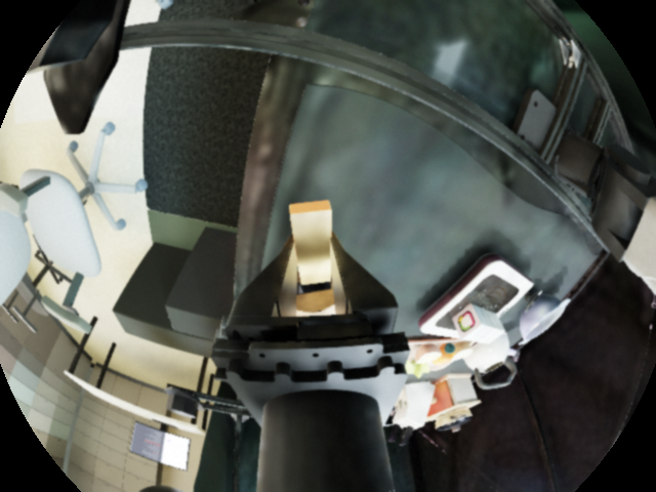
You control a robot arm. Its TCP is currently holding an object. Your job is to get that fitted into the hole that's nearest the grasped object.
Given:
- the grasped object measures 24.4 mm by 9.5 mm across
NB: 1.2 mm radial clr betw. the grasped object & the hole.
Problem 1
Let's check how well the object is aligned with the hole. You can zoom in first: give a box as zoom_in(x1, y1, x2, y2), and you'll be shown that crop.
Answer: zoom_in(240, 170, 380, 310)
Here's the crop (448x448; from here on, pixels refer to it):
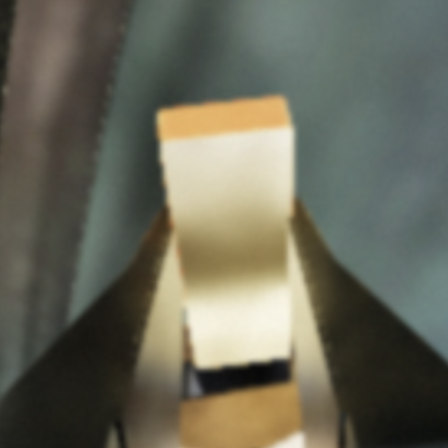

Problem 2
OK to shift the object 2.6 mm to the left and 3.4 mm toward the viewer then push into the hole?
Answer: No. Tilt the object's tail end 8° to the left and 12° away from the viewer, pivoting on its leading end. Twist it 5° clockwise, as seen from its tail end. Then make that move, and slide it straight in.

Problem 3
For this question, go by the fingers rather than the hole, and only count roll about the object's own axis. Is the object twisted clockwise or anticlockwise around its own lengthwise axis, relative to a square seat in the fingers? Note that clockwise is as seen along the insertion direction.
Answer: anticlockwise

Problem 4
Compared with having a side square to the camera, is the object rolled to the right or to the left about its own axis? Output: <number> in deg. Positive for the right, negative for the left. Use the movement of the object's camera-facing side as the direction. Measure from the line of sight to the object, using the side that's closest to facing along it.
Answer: +3
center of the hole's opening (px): (238, 371)
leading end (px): (241, 348)
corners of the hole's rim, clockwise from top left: (189, 362), (288, 346), (291, 380), (188, 397)
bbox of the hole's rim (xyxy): [188, 346, 291, 397]
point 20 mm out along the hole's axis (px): (220, 317)
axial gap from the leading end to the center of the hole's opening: 4.4 mm
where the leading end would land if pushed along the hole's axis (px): (245, 359)
